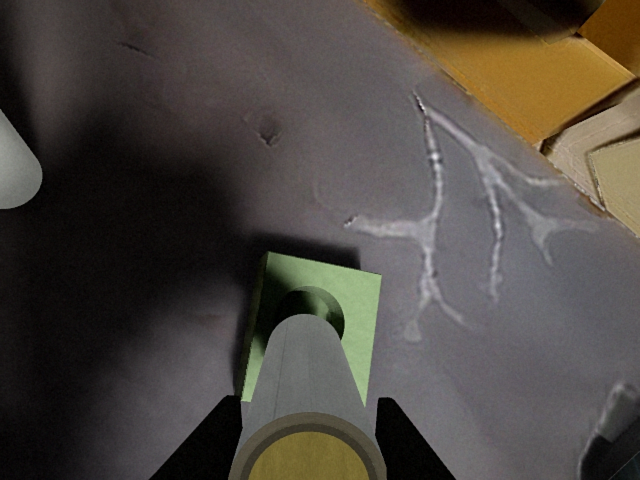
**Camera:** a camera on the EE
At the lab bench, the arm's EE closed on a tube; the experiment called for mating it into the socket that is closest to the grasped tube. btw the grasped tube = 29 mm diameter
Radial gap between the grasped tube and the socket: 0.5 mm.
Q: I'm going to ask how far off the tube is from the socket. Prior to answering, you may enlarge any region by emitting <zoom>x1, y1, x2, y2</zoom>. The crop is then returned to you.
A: <zoom>160, 140, 500, 480</zoom>
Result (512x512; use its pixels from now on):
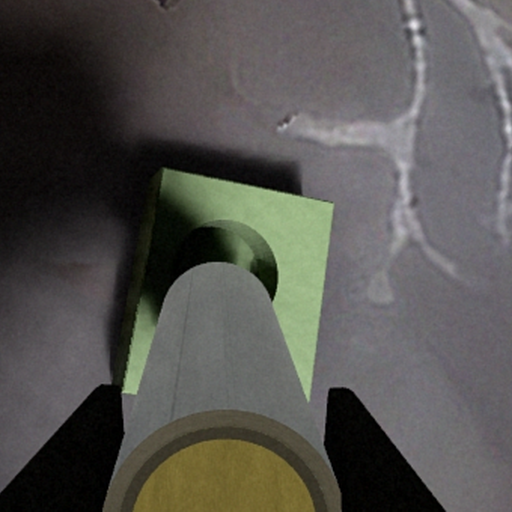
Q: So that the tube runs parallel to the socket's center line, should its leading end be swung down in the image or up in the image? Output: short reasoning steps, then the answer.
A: Leading end at (217, 317)
50 mm back along its center line: (219, 376)
If it were straight, that would be at (276, 319)
The difference has a component of 56.8 px down in the image
At about 5.26 px/mm, that's 56.8 / 5.26 = 10.8 mm
Its rear end leans asin(10.8 / 50) = 12° that way, so its leading end points up in the image
=> down
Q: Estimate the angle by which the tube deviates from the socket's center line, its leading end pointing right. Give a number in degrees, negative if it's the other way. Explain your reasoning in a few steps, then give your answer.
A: Leading end at (217, 317)
50 mm back along its center line: (219, 376)
If it were straight, that would be at (276, 319)
The difference has a component of 54.3 px left
At about 4.91 px/mm, that's 54.3 / 4.91 = 11.1 mm
Its rear end leans asin(11.1 / 50) = 13° that way, so its leading end points right
=> 13
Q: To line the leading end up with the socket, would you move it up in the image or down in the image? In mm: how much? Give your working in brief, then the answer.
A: Leading end at (217, 317), socket at (224, 275)
Gap along the axis ≈ 5.0 mm
Pushed straight in, it lands at (213, 317)
Its miss has a component of 42.3 px down in the image
Scale that way ≈ 3.82 px/mm
Offset = 42.3 / 3.82 = 11.1 mm
=> up, 11.1 mm
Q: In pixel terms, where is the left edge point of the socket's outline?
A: (169, 274)
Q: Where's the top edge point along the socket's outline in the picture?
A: (225, 219)
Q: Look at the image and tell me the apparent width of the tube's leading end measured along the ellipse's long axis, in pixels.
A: 113 px
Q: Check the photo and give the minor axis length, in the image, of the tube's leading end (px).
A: 111 px
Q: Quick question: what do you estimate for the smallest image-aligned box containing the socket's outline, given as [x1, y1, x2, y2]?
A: [169, 220, 278, 332]
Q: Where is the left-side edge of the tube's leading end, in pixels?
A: (161, 315)
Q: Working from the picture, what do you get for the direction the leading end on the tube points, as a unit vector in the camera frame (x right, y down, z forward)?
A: [-0.04, -0.02, 1.00]
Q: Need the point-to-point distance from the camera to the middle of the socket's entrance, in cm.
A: 21.2 cm
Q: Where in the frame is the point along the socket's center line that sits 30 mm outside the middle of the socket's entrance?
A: (256, 270)
